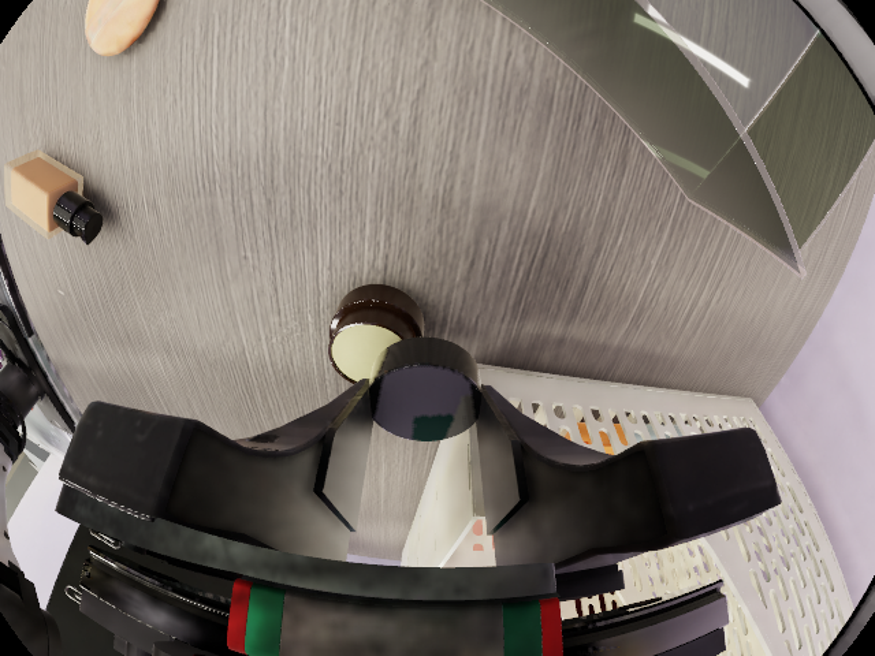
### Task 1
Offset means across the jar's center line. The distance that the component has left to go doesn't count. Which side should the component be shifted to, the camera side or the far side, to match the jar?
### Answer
The far side, 5.7 mm.

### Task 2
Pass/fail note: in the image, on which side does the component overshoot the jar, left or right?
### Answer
Right
